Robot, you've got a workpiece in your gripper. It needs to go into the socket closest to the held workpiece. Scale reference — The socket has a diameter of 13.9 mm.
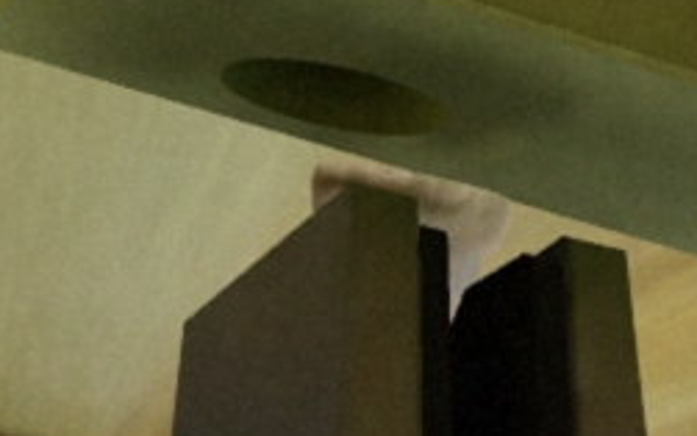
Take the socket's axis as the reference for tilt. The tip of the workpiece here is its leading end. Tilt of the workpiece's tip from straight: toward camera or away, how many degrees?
Toward, 7°
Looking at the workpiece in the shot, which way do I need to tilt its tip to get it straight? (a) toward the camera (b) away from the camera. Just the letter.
b
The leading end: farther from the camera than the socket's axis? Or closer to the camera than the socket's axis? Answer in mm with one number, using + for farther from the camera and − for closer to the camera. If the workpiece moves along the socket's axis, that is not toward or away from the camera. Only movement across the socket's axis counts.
2.6
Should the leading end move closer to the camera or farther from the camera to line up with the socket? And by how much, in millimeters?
closer, 2.6 mm
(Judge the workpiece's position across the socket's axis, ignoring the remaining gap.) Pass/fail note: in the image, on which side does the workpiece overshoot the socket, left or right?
Right
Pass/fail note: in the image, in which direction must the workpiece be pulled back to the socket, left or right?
Left
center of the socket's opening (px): (334, 98)
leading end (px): (412, 184)
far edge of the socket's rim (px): (331, 128)
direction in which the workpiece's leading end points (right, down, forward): [0.19, -0.94, 0.28]
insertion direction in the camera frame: [0.20, -0.90, 0.39]
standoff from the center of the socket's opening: 3.5 mm
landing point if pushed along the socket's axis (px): (423, 128)
